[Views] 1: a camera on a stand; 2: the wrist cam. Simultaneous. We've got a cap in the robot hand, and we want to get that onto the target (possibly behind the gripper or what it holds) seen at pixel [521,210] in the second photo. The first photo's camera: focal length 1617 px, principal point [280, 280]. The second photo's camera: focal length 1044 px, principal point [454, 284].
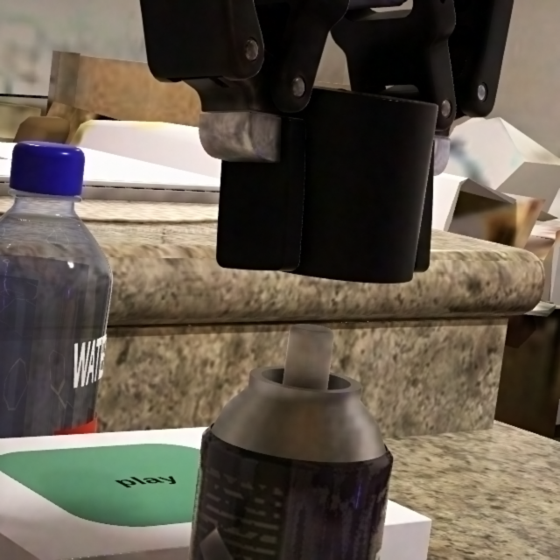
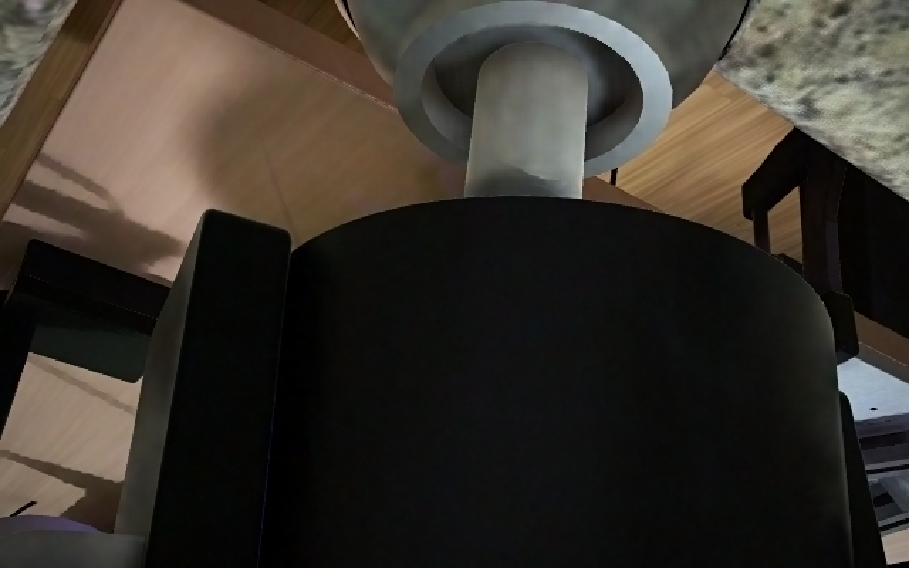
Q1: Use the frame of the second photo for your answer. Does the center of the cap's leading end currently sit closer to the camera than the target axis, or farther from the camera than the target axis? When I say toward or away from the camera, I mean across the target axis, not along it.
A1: closer

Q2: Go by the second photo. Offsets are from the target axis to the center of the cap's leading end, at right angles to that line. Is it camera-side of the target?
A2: Yes.

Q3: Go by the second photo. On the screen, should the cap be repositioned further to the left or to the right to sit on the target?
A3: It should be repositioned further to the left.

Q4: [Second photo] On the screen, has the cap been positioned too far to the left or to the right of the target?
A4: It has been positioned too far to the right.

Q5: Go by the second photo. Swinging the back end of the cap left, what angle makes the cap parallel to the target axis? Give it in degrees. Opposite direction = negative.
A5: +1

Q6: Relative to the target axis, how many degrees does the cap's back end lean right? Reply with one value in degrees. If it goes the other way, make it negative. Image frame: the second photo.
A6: +1

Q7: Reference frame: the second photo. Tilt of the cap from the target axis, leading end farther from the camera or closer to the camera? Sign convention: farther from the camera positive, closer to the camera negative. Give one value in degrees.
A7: -1

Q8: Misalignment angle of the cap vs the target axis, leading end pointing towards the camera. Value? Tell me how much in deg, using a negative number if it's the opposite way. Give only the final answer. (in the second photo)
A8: +1

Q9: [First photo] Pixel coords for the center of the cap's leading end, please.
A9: [316, 265]

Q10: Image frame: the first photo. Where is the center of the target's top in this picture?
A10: [312, 327]

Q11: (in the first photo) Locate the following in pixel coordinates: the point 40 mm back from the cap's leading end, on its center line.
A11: [337, 114]

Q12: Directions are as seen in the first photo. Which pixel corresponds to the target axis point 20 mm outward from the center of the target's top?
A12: [321, 252]

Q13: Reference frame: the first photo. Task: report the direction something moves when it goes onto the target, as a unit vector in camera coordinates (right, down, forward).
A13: [-0.12, 0.98, 0.14]

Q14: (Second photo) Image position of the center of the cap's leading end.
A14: [538, 347]

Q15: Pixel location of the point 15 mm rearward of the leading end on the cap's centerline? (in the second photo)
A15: [529, 506]

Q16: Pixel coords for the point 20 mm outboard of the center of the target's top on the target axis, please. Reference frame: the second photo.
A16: [505, 390]

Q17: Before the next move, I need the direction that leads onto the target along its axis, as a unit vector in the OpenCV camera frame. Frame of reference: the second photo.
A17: [0.10, -0.87, 0.49]

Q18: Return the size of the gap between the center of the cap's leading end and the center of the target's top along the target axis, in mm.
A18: 16.2 mm

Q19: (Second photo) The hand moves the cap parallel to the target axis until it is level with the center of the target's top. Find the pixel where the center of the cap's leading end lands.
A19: [548, 203]

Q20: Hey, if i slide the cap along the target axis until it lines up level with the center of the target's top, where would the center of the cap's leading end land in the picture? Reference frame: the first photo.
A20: [308, 325]
